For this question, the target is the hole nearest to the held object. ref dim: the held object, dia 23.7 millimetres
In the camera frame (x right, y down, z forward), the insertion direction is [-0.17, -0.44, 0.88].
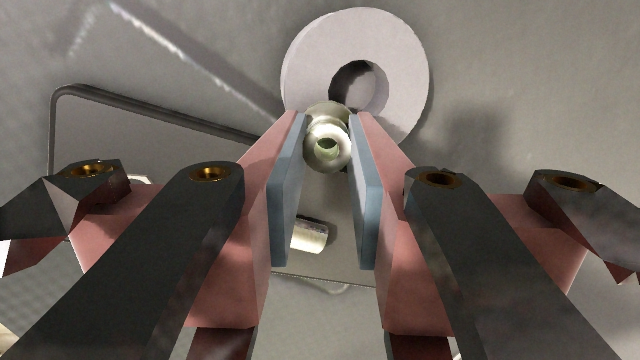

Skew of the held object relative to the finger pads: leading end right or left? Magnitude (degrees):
0°

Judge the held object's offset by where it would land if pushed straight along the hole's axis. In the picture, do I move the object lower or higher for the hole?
Move it higher in the picture.

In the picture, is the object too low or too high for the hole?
It's too low in the picture.
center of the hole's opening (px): (359, 93)

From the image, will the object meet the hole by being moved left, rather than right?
No
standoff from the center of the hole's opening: 3 mm

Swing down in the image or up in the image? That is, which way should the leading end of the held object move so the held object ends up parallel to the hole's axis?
up

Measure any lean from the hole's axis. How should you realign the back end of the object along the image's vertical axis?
Tilt it down
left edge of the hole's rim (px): (327, 94)

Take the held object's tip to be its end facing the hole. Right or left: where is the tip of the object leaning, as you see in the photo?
right

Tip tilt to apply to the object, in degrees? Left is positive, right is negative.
+11°
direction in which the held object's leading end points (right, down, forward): [0.03, -0.36, 0.93]
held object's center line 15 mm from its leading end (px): (327, 140)
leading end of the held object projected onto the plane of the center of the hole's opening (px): (326, 129)
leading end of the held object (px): (327, 131)
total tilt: 12°
